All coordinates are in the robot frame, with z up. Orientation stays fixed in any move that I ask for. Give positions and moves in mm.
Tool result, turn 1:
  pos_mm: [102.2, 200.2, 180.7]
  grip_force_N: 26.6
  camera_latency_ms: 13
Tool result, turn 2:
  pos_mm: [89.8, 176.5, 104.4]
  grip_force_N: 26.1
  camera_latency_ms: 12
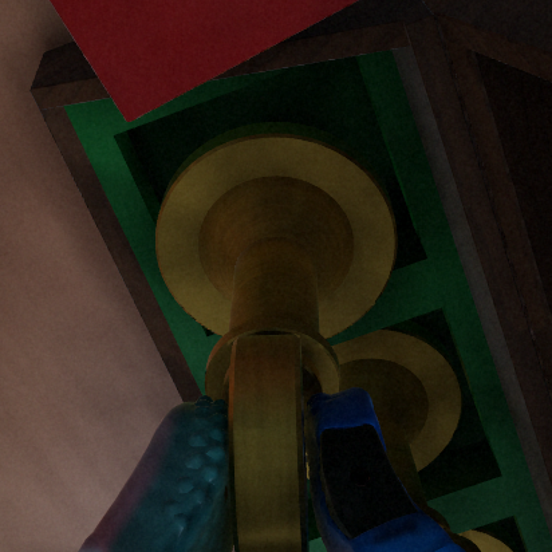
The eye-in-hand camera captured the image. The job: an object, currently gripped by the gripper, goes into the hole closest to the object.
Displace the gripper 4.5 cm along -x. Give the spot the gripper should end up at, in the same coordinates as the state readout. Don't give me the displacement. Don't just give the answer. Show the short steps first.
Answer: Now at [89.8, 176.5, 104.4]
Move by [-45.0, 0.0, 0.0]
x: 89.8 - 45.0 = 44.8
y: 176.5 + 0.0 = 176.5
z: 104.4 + 0.0 = 104.4
=> [44.8, 176.5, 104.4]
